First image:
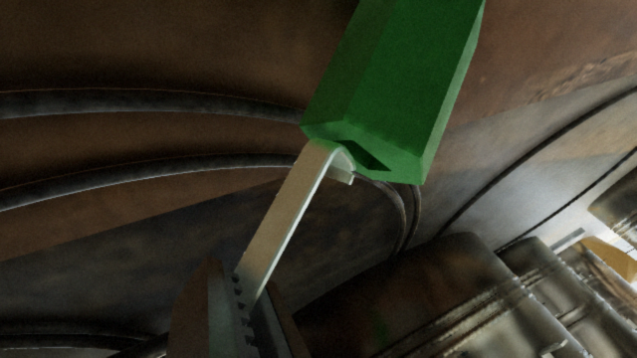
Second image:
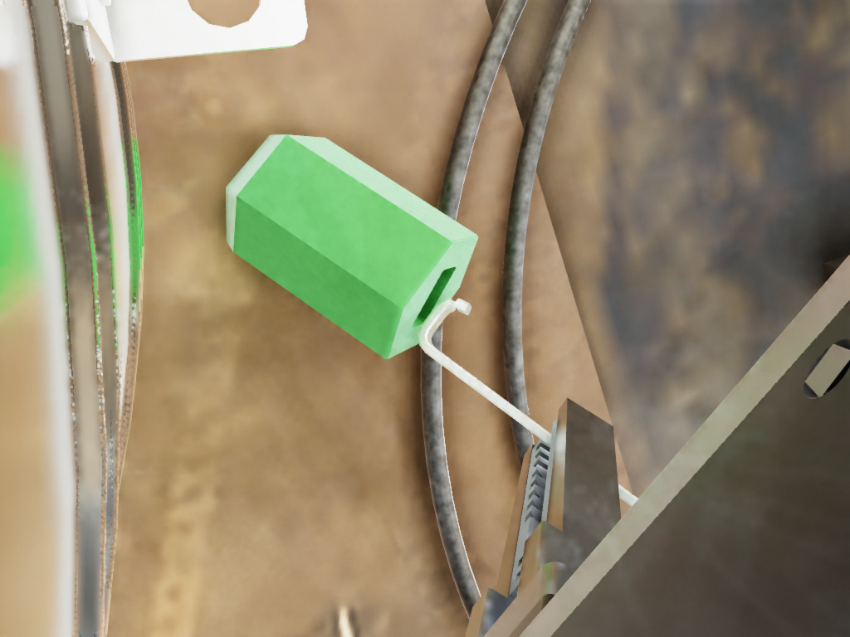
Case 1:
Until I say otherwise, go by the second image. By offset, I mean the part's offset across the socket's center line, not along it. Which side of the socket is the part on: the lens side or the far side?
the far side
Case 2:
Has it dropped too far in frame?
Yes
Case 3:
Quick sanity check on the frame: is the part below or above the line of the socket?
Below
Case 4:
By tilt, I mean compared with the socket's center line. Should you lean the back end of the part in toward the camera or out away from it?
toward
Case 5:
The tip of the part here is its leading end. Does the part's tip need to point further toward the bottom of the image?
Yes
